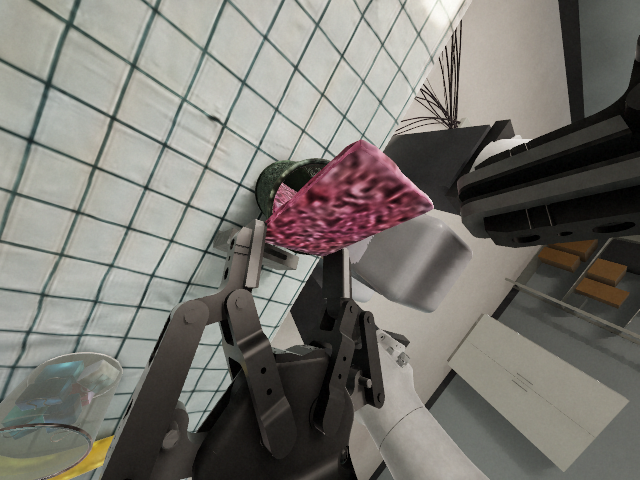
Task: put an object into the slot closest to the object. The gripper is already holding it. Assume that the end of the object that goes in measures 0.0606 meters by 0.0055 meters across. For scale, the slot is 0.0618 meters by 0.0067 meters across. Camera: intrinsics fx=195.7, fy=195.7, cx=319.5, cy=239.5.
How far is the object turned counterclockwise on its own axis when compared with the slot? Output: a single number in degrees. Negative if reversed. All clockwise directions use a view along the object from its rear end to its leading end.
7
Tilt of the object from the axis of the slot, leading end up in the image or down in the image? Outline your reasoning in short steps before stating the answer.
Leading end at (291, 247)
50 mm back along its center line: (338, 218)
If it were straight, that would be at (345, 238)
The difference has a component of 20.2 px up in the image
At about 1.78 px/mm, that's 20.2 / 1.78 = 11.3 mm
Its rear end leans asin(11.3 / 50) = 13° that way, so its leading end points down in the image
Answer: Down
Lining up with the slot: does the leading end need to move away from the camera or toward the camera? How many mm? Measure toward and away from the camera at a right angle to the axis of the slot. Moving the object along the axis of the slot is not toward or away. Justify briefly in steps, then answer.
Leading end at (291, 247), slot at (265, 249)
Gap along the axis ≈ 87.2 mm
Pushed straight in, it lands at (240, 255)
Its miss has a component of 25.3 px toward the camera
Scale that way ≈ 0.85 px/mm
Offset = 25.3 / 0.85 = 29.8 mm
Answer: Away, 29.8 mm
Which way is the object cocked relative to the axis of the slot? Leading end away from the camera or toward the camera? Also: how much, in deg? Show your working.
Leading end at (291, 247)
50 mm back along its center line: (338, 218)
If it were straight, that would be at (345, 238)
The difference has a component of 2.0 px toward the camera
At about 1.09 px/mm, that's 2.0 / 1.09 = 1.8 mm
Its rear end leans asin(1.8 / 50) = 2° that way, so its leading end points away from the camera
Answer: Away, 2°
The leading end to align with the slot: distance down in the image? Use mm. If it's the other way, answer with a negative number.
-1.6
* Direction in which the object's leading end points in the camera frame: [-0.63, 0.34, 0.70]
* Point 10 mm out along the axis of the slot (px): (270, 248)
